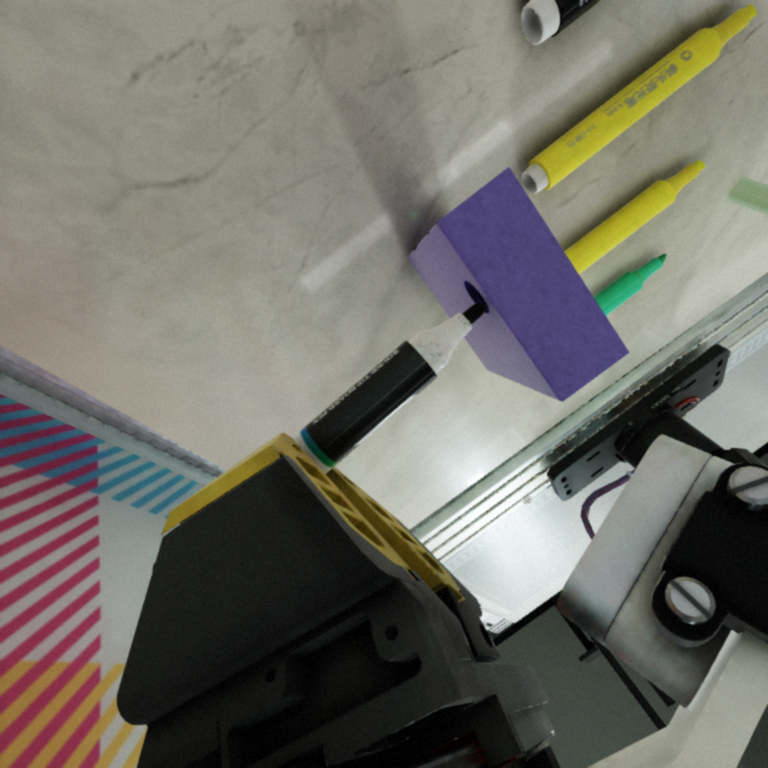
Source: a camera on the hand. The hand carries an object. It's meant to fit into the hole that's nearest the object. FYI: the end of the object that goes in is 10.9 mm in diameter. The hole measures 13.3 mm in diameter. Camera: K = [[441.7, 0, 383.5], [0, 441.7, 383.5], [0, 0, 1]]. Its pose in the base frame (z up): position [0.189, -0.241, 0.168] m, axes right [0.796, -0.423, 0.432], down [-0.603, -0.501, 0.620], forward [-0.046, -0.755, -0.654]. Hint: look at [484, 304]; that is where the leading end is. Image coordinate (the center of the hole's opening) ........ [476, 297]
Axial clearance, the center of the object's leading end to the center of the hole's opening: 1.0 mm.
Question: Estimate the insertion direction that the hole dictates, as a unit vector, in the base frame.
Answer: [1.00, 0.00, 0.00]
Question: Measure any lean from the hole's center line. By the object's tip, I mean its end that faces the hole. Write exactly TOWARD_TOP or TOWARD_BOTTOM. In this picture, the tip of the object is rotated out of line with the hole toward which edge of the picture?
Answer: TOWARD_TOP
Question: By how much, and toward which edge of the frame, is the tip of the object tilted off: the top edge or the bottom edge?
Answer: 4° toward the top edge
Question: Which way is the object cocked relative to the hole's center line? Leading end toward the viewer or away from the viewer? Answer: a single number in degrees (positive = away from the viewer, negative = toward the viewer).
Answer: 1
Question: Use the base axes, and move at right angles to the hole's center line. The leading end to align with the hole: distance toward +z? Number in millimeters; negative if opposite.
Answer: -7.1
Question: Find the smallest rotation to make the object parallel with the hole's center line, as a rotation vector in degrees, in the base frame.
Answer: [0, -3, -2]
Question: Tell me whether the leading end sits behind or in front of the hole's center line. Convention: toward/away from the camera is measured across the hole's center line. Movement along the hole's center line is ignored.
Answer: In front
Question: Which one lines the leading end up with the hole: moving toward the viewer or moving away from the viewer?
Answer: Away
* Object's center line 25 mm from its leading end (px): [423, 356]
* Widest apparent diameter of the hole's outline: 40 px
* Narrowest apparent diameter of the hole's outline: 10 px
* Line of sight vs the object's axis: 75 degrees
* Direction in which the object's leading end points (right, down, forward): [0.76, -0.65, -0.03]
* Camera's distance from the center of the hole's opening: 15.1 cm
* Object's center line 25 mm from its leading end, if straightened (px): [420, 352]
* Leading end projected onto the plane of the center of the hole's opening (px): [486, 302]
